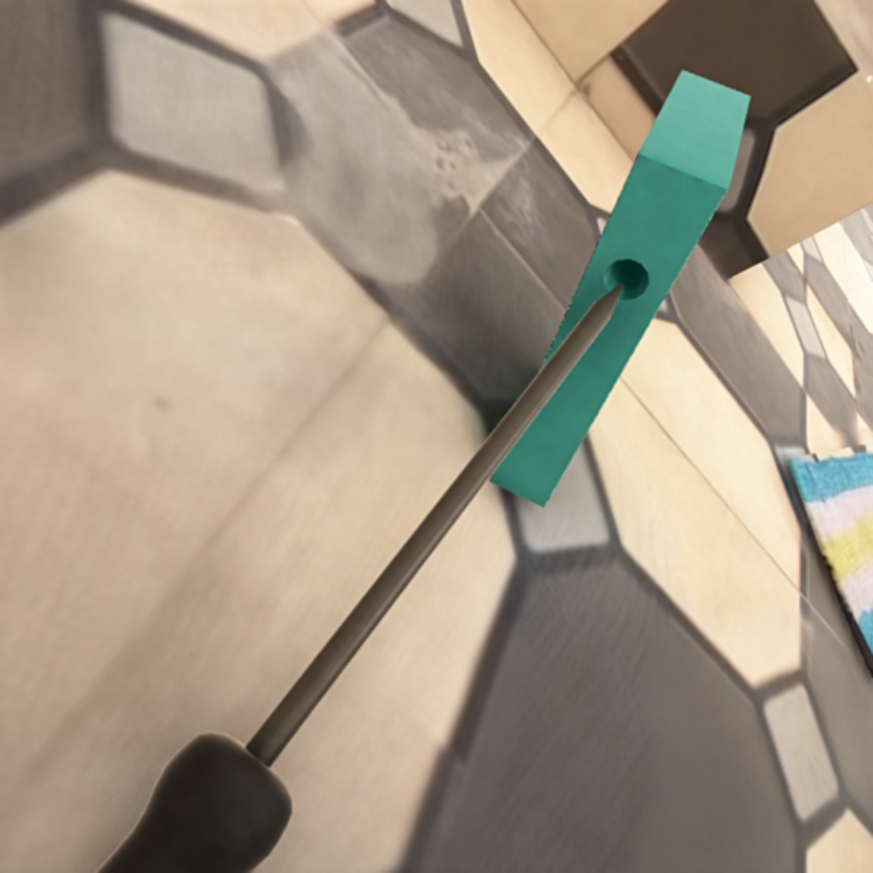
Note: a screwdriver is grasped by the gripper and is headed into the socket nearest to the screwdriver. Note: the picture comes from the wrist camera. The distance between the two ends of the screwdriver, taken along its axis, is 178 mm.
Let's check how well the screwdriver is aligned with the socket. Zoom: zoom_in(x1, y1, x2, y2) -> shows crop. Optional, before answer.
zoom_in(520, 170, 690, 340)
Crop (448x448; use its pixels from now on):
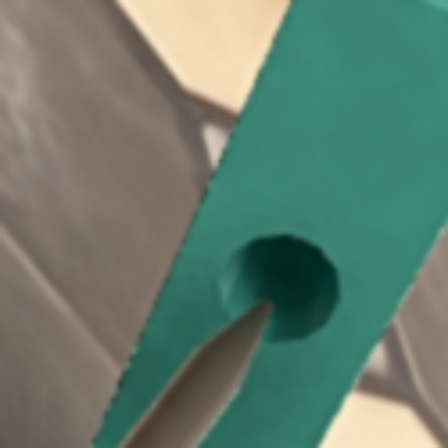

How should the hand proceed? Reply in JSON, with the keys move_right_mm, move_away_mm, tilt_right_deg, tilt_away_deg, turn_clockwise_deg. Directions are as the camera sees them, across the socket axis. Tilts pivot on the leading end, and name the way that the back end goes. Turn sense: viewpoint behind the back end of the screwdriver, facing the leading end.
{"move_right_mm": 0.4, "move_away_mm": 0.5, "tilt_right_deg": 11, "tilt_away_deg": -15, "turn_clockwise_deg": 0}
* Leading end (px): [266, 304]
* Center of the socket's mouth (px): [279, 289]
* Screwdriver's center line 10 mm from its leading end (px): [204, 386]
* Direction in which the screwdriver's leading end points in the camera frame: [0.58, -0.70, 0.42]
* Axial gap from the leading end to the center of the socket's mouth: 3.6 mm
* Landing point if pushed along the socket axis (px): [275, 282]
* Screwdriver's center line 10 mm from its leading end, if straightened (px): [239, 370]
